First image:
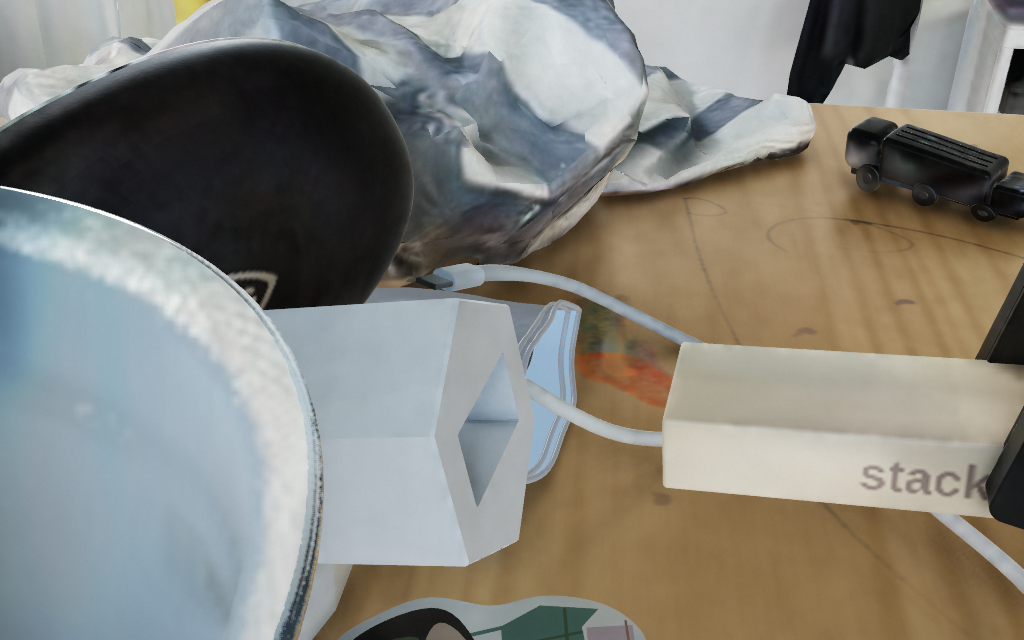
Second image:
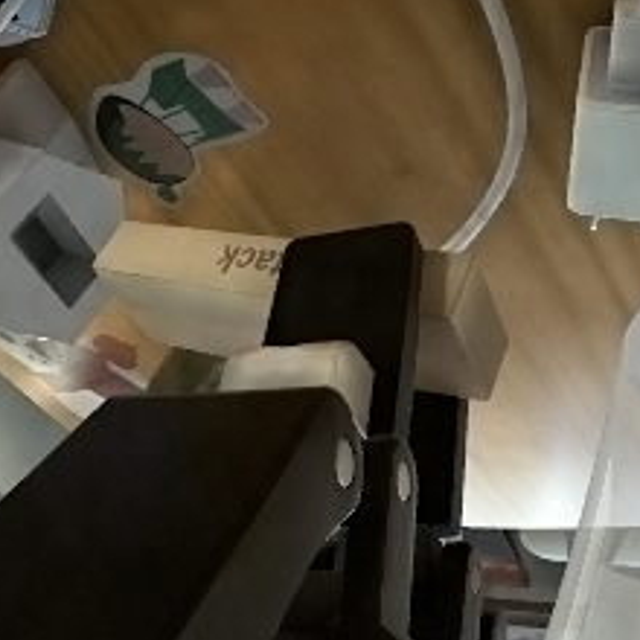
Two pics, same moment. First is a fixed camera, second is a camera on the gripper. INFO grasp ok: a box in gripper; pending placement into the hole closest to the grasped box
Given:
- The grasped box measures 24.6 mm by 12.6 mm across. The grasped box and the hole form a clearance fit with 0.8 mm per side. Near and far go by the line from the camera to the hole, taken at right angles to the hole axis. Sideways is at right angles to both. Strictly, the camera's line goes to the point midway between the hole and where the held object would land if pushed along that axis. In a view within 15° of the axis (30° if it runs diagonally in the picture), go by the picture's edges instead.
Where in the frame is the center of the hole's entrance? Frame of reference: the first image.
[490, 426]

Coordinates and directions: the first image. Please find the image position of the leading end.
[672, 411]

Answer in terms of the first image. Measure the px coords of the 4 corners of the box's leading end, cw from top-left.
[681, 340], [681, 404], [662, 489], [661, 420]

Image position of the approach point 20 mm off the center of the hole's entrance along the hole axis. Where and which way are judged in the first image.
[605, 424]

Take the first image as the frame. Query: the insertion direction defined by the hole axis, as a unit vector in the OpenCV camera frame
[-0.94, 0.05, 0.33]

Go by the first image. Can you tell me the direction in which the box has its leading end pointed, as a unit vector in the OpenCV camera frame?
[-0.97, -0.05, 0.25]

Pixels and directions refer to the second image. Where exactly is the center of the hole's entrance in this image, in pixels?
[59, 252]

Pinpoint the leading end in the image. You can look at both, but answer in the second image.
[136, 282]

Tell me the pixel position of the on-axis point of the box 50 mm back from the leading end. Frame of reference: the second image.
[345, 314]

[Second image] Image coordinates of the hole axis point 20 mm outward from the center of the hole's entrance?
[111, 272]

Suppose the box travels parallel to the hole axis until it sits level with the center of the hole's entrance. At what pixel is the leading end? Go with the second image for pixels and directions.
[52, 249]

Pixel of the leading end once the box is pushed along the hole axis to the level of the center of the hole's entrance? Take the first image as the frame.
[492, 416]

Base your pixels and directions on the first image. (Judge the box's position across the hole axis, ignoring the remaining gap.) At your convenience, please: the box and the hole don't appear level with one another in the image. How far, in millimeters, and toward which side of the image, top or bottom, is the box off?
Toward the top, 1.7 mm

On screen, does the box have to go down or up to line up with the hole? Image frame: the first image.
Down

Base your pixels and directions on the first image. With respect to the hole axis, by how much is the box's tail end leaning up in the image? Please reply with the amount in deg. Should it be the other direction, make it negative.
-6

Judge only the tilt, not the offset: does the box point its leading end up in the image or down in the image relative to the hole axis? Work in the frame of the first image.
up

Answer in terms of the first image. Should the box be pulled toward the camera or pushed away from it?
pulled

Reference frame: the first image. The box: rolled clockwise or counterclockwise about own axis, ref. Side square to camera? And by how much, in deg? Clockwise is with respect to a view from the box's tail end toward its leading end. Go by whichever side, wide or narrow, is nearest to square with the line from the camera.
counterclockwise, 33°

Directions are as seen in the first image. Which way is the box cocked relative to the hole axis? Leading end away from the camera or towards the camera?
towards

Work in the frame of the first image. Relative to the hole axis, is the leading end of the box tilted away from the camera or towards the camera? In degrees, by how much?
towards, 5°

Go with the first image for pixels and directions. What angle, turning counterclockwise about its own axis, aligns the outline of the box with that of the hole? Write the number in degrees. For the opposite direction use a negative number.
0

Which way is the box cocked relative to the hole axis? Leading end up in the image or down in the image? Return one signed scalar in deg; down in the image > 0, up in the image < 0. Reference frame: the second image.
7

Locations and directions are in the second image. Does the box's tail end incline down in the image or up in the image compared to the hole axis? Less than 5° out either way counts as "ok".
up
